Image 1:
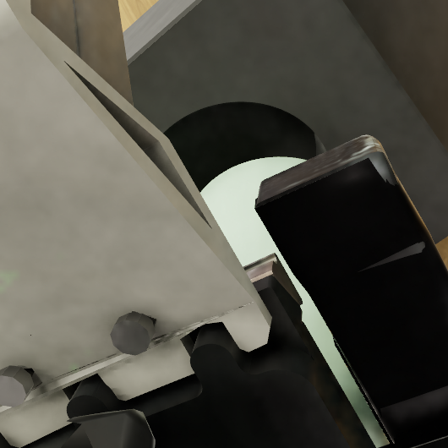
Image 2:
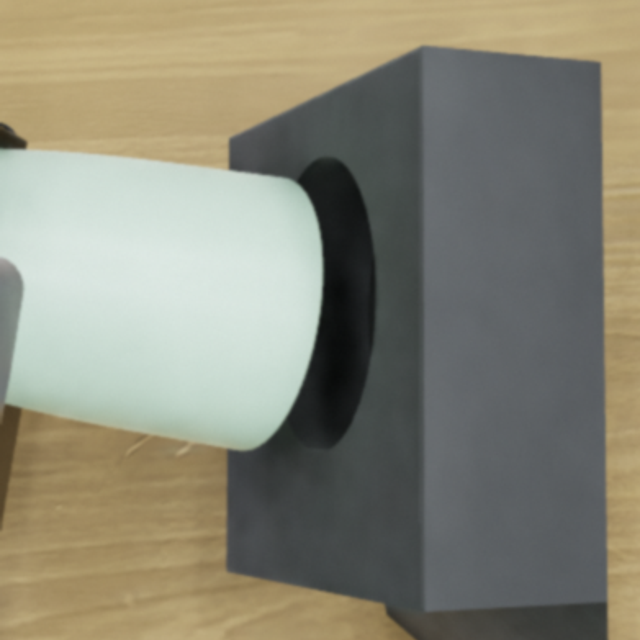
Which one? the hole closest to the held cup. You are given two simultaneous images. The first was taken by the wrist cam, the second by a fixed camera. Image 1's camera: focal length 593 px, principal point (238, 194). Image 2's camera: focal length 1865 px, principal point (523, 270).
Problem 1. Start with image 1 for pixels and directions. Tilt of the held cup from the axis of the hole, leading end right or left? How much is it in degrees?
right, 8°

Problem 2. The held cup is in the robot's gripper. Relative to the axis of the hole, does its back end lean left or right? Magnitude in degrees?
left, 8°

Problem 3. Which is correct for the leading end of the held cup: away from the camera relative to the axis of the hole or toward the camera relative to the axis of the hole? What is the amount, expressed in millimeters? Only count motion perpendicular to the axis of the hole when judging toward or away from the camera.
away, 21.9 mm
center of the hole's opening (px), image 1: (237, 194)
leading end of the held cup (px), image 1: (278, 239)
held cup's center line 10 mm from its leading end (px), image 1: (279, 253)
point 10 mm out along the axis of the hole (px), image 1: (240, 207)
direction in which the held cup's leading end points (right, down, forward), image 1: [0.02, -0.51, 0.86]
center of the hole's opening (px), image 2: (319, 303)
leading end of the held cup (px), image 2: (261, 313)
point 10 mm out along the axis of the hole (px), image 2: (284, 302)
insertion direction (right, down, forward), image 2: [0.90, 0.03, 0.44]
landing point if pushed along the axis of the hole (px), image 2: (289, 313)
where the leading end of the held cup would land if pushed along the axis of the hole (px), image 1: (275, 228)

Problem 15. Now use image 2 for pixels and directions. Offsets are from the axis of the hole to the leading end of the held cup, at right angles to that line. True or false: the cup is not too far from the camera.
False
